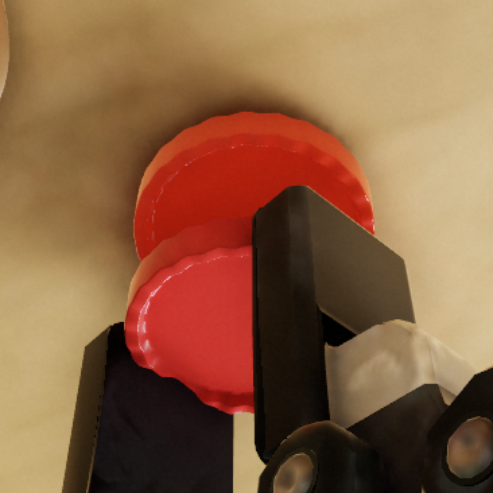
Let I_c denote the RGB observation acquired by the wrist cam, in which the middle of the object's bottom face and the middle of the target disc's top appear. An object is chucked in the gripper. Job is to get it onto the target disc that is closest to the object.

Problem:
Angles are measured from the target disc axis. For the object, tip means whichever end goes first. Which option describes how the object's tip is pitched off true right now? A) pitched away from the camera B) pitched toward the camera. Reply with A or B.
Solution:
B

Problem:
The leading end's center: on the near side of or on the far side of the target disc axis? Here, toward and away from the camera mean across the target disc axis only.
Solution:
Far side

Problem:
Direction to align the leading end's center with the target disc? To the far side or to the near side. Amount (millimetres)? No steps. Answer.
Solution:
7.9 mm to the near side

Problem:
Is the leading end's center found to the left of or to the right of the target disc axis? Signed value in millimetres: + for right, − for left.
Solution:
-0.5
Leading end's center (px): (249, 303)
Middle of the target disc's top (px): (254, 237)
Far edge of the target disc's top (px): (252, 328)
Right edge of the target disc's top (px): (375, 239)
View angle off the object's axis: 46.4 degrees
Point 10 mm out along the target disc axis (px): (253, 286)
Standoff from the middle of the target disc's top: 4.1 mm
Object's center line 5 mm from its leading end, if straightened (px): (248, 329)
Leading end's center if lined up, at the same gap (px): (254, 257)
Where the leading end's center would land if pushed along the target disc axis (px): (249, 284)
